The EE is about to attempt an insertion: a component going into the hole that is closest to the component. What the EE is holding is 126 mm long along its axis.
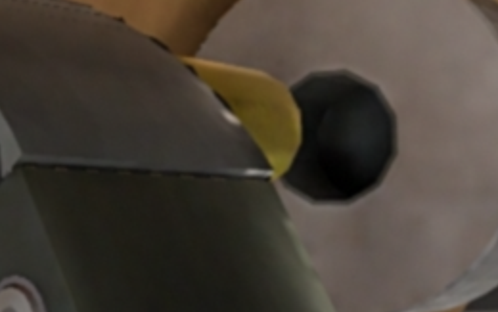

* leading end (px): [254, 130]
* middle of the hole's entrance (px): [329, 137]
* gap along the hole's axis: 27.7 mm
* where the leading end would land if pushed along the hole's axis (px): [338, 140]
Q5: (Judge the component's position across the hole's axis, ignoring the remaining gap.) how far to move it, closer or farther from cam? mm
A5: farther, 1.6 mm
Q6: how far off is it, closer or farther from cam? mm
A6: closer, 1.6 mm
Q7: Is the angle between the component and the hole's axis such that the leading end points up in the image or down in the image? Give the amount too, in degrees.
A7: 1° up
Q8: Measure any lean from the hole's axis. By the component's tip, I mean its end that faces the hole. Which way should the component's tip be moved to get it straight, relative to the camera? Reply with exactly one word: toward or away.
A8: away
